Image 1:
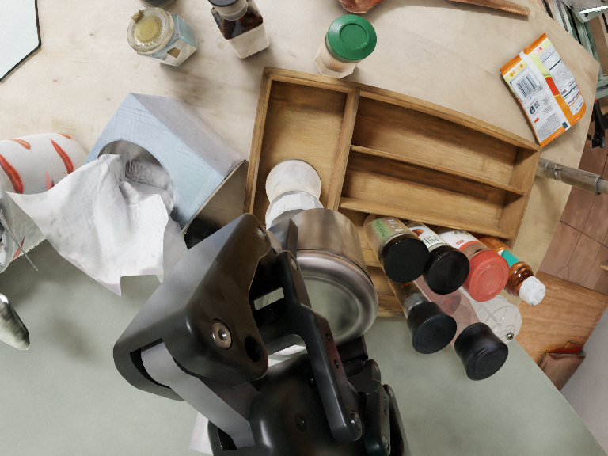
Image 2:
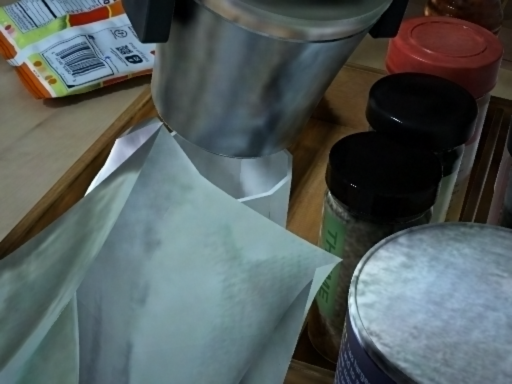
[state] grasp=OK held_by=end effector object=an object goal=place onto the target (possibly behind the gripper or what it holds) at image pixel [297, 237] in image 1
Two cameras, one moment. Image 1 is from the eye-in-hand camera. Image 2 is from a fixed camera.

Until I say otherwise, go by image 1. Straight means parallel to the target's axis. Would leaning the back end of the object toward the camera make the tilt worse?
No

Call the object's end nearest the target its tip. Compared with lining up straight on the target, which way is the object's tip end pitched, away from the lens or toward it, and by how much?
Toward the lens, 11°

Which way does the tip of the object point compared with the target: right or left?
Right

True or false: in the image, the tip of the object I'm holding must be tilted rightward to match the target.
False

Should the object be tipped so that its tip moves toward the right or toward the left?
Its tip should move toward the left.

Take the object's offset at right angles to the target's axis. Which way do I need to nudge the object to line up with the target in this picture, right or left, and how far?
Left, 15.1 mm
